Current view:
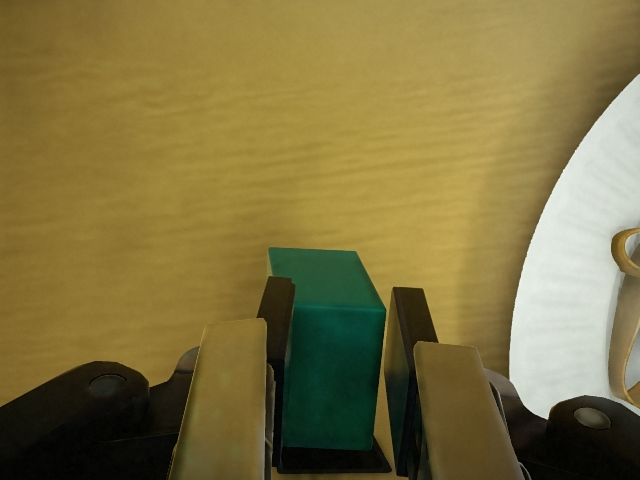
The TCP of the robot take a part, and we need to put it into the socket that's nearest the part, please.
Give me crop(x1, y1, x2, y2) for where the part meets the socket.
crop(180, 120, 540, 480)
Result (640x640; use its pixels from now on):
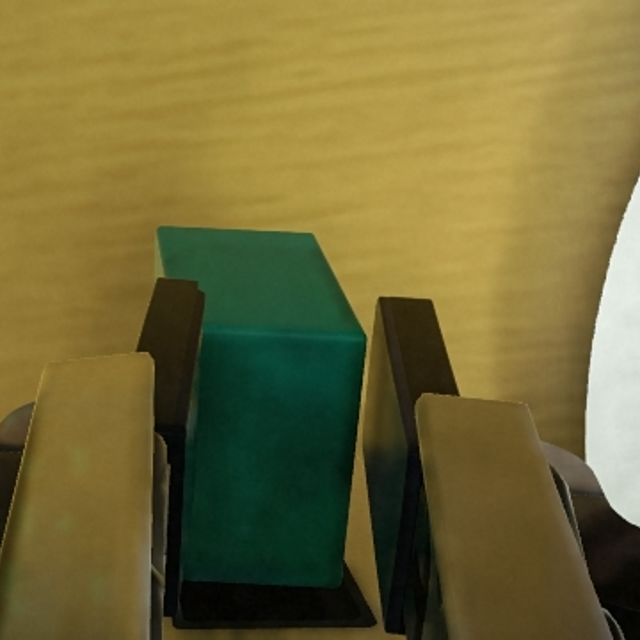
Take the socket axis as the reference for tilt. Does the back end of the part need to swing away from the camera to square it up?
Yes
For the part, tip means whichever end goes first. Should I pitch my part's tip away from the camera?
No.
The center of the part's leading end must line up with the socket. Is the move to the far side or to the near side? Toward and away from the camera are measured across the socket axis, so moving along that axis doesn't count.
Far side
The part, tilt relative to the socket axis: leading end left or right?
Left
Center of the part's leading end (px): [235, 510]
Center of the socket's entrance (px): [254, 566]
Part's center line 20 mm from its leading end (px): [240, 378]
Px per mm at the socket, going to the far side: 3.1
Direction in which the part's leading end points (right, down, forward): [-0.03, 0.93, 0.36]
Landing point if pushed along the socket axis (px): [238, 586]
